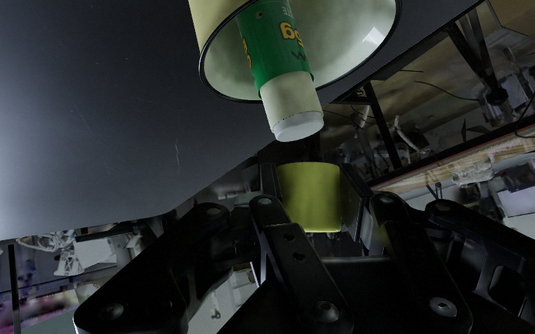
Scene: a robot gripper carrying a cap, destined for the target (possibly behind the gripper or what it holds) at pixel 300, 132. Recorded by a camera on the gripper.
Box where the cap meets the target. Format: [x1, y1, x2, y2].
[220, 110, 410, 300]
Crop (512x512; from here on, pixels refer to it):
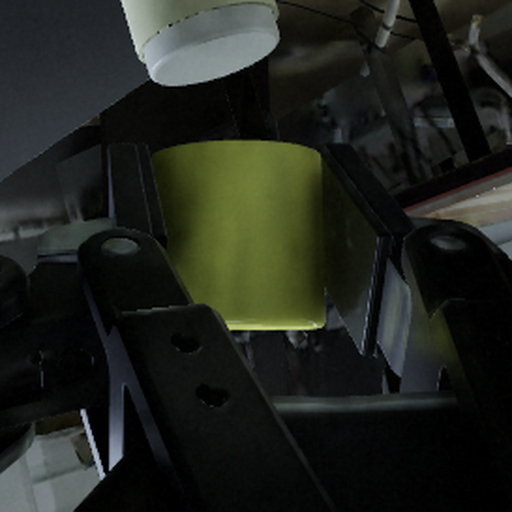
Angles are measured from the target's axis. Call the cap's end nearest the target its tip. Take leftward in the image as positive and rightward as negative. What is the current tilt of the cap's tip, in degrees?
-16°
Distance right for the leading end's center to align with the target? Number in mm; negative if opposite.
2
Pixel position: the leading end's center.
(234, 158)
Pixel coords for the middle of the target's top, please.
(215, 60)
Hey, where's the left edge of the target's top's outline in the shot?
(151, 81)
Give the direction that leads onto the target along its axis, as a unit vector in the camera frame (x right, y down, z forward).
[-0.26, -0.94, 0.23]
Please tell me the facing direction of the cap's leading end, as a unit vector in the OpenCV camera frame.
[0.01, -0.98, 0.21]
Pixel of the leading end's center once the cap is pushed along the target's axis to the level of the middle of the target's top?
(205, 63)
